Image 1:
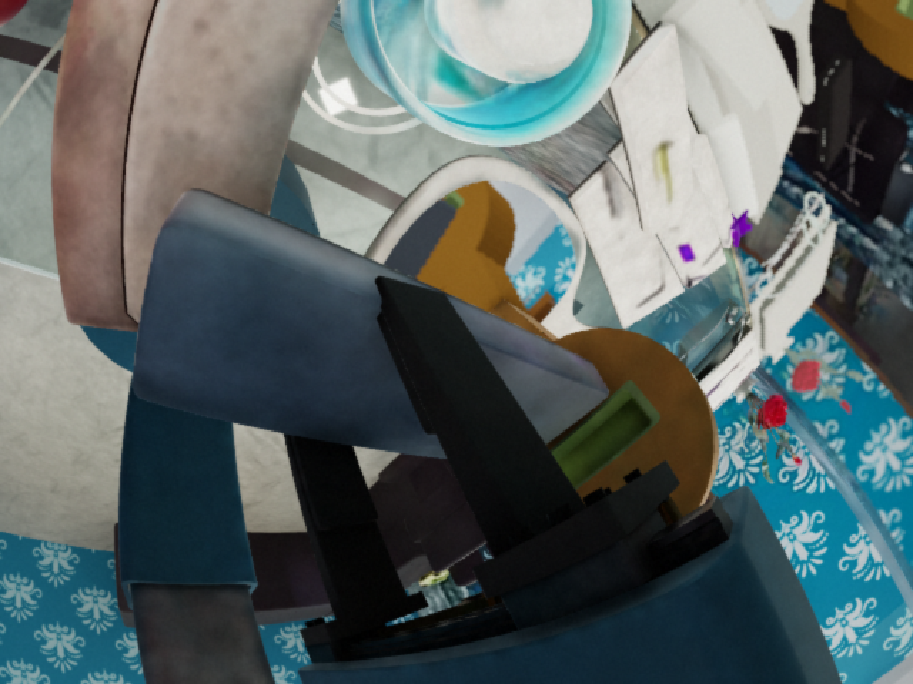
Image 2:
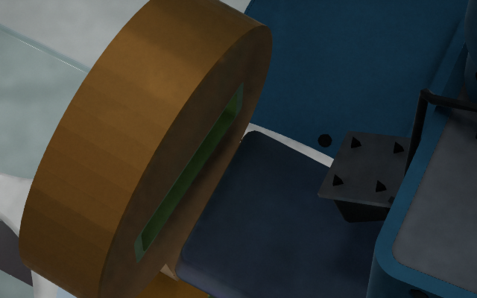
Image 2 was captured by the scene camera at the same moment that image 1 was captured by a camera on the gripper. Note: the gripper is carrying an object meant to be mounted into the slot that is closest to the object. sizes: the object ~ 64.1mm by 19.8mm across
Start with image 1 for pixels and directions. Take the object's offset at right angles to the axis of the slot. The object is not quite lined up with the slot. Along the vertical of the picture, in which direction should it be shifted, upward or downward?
Downward
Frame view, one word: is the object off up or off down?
up
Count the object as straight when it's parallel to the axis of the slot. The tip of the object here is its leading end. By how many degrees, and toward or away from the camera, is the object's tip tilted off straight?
7 degrees, toward the camera.
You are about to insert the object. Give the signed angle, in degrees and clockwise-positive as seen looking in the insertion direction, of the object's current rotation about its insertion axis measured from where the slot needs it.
+6°
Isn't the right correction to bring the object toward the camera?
Yes
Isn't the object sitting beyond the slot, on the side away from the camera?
Yes
